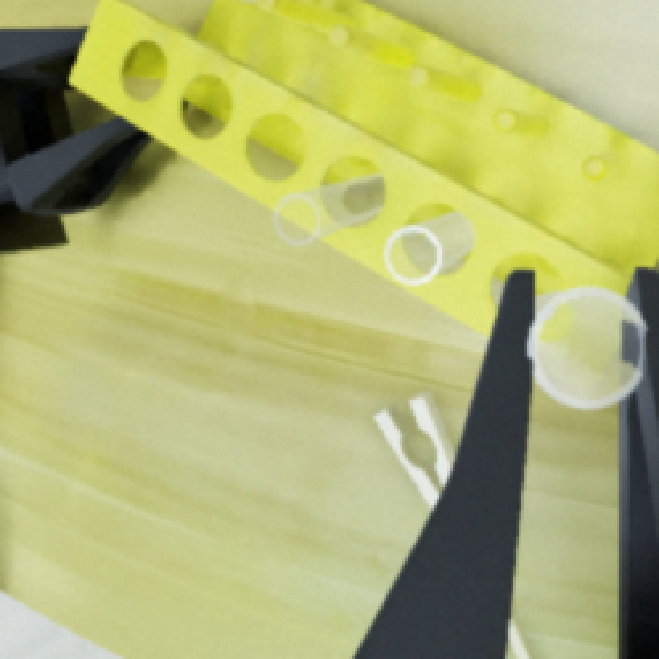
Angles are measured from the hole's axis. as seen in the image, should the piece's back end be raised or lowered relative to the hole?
it should be lowered.

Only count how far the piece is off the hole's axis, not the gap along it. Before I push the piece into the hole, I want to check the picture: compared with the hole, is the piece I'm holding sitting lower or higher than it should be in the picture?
lower

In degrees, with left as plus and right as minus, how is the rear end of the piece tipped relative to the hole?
-9.6°

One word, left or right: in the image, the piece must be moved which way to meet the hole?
left

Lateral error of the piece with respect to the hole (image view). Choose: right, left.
Right
